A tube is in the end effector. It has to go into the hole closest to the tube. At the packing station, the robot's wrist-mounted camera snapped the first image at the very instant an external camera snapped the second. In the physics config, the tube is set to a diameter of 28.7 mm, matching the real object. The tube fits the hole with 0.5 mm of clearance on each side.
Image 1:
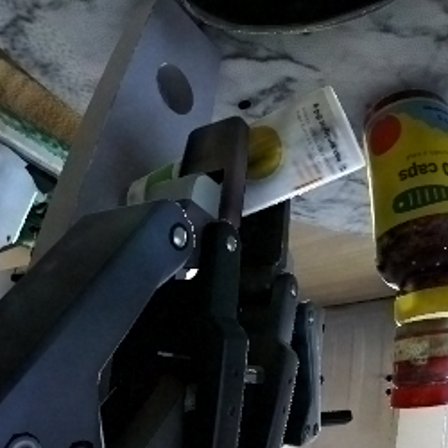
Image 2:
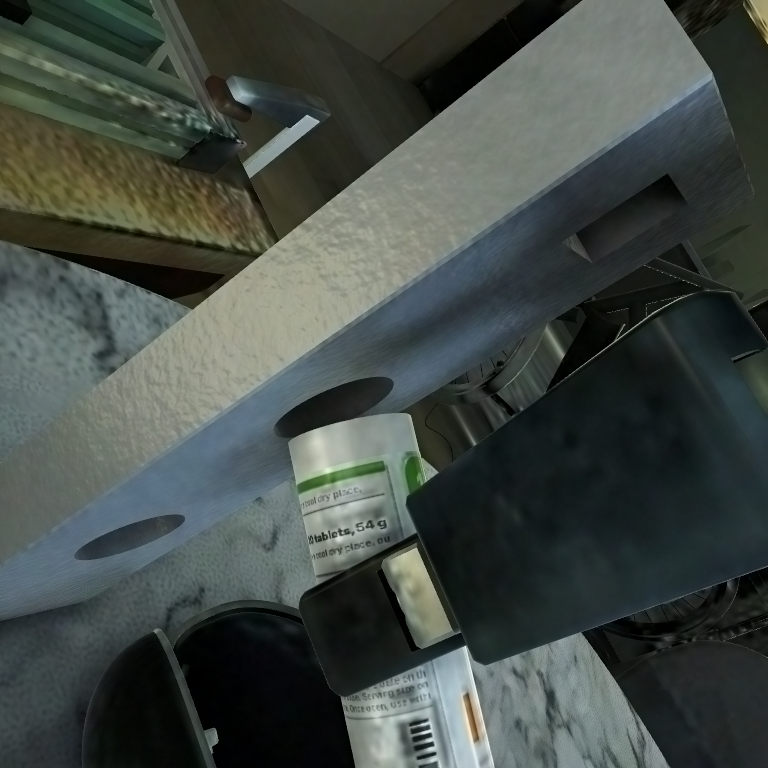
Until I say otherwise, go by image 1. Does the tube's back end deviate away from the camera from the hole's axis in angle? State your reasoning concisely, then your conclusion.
If it were straight, the tube would be seen about 46° from end-on
It's seen about 54° from end-on
Its back end leans 54 - 46 = 8° away from the camera, so its leading end points towards the camera
Answer: yes

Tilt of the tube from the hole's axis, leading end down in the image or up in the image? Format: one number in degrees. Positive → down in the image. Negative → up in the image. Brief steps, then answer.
Leading end at (151, 212)
50 mm back along its center line: (262, 163)
If it were straight, that would be at (262, 188)
The difference has a component of 24.6 px up in the image
At about 3.02 px/mm, that's 24.6 / 3.02 = 8.1 mm
Its back end leans asin(8.1 / 50) = 9° that way, so its leading end points down in the image
Answer: +9

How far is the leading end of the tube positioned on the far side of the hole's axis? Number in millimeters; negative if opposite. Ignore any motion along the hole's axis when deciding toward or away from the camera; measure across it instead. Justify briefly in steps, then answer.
Image 1: leading end at (151, 212), hole at (144, 214)
Image 2: leading end at (349, 430), hole at (334, 408)
Let g be the gap along the axis, d the offset away from image 1's camera, and s the offset downward in image 1
s ≈ -0.2 mm
In image 1 it looks 3.1 mm out along the axis: 0.71 g + 0.71 d = 3.1
In image 2 it looks 5.9 mm out along the axis: 0.96 g - 0.12 d - 0.25 s = 5.9
Solving: g = 5.9 mm, d = -1.5 mm
Answer: -1.5
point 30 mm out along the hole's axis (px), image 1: (201, 202)
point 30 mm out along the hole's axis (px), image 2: (386, 530)
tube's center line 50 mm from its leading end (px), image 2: (400, 655)
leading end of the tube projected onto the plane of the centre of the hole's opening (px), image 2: (340, 407)
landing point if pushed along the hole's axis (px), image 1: (141, 214)
